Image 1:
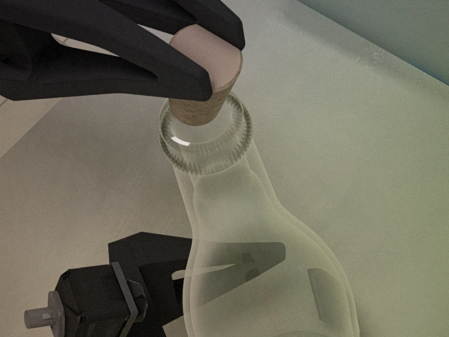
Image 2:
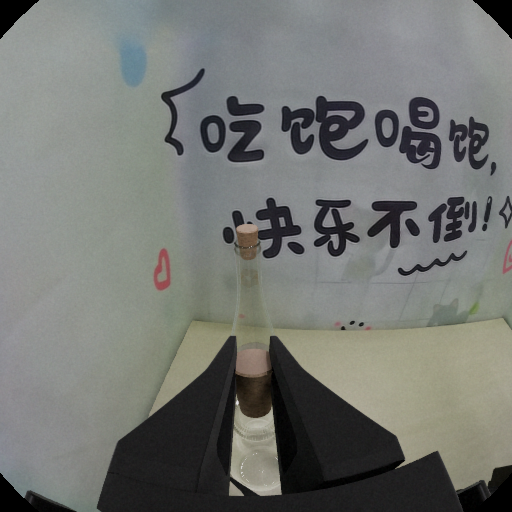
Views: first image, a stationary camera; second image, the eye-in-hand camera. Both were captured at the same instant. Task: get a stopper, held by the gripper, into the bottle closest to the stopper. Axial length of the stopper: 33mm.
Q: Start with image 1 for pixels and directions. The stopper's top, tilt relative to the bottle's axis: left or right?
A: Right
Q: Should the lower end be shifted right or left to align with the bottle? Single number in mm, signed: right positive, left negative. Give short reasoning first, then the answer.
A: Lower end at (194,103), bottle at (199,113)
Gap along the axis ≈ 5.9 mm
Pushed straight in, it lands at (198,113)
Its miss has a component of 0.9 px left
Scale that way ≈ 3.05 px/mm
Offset = 0.9 / 3.05 = 0.3 mm
=> 0.3
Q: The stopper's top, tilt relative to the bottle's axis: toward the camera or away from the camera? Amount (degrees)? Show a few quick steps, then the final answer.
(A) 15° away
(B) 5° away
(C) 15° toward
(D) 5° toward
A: Lower end at (194,103)
30 mm back along its center line: (203,61)
If it were straight, that would be at (174,46)
The difference has a component of 20.3 px toward the camera
At about 2.63 px/mm, that's 20.3 / 2.63 = 7.7 mm
Its top leans asin(7.7 / 30) = 15° that way, so its lower end points away from the camera
=> C
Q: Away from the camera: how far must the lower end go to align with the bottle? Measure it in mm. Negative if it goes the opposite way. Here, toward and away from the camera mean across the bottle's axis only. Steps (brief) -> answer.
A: Image 1: lower end at (194,103), bottle at (199,113)
Image 2: lower end at (255,407), bottle at (256,410)
Let g be the gap along the axis, d the offset away from image 1's camera, and s the offset to the right in image 1
s ≈ -0.3 mm
In image 1 it looks 3.7 mm out along the axis: 0.59 g + 0.81 d = 3.7
In image 2 it looks 1.8 mm out along the axis: 0.37 g - 0.67 d + 0.65 s = 1.8
Solving: g = 5.9 mm, d = 0.3 mm
=> -0.3
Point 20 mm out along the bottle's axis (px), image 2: (254,396)
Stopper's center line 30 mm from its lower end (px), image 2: (253,366)
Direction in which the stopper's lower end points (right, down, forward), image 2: [0.03, 0.98, 0.18]
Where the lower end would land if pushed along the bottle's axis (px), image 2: (256,411)
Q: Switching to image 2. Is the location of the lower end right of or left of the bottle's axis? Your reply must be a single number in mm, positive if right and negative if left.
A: 0.0
